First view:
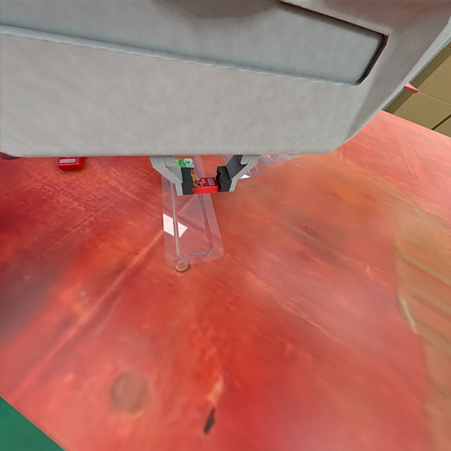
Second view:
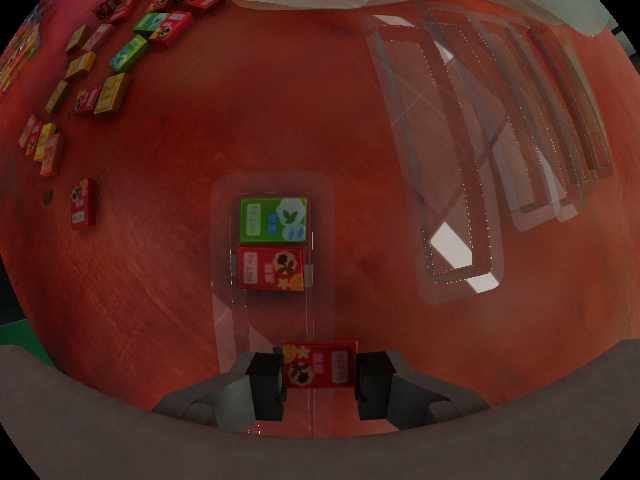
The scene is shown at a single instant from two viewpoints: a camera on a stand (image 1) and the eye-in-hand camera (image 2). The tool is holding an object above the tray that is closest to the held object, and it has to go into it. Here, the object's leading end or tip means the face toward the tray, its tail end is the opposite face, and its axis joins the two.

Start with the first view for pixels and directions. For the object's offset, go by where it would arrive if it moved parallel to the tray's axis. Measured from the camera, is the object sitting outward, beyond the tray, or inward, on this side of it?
Outward
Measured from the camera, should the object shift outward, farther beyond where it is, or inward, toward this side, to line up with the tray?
Inward
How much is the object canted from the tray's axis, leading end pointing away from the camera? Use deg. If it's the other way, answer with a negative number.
-10
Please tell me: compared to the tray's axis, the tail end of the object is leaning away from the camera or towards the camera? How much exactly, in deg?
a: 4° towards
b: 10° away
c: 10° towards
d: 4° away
b
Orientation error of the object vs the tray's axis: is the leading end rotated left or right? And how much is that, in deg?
3° right
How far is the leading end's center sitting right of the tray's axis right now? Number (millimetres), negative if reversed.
17.3
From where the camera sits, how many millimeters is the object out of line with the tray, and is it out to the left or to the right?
17.3 mm, to the right
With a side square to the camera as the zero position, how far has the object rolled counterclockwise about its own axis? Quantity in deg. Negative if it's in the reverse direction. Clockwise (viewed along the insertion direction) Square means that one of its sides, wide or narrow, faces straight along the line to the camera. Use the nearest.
10
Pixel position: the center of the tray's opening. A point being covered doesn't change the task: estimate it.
(187, 194)
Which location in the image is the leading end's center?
(205, 188)
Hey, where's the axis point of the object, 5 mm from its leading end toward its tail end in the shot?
(205, 183)
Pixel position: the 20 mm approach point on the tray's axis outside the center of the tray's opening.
(185, 177)
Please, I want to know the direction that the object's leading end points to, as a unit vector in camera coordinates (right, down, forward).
[-0.12, 0.64, 0.76]
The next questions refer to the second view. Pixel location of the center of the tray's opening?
(274, 358)
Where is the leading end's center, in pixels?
(321, 362)
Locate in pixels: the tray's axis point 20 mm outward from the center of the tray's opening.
(265, 385)
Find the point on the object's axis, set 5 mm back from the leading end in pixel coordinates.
(322, 366)
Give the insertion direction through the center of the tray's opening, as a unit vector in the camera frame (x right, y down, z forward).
[-0.03, 0.00, 1.00]
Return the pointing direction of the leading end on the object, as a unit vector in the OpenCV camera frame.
[-0.01, 0.17, 0.99]
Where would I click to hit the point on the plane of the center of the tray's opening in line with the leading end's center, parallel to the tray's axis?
(321, 355)
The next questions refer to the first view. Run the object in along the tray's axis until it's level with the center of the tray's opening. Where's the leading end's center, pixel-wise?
(204, 192)
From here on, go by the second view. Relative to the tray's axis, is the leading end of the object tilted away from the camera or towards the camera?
away
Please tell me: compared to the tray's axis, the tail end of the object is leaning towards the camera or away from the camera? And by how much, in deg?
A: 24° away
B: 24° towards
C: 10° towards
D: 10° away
C
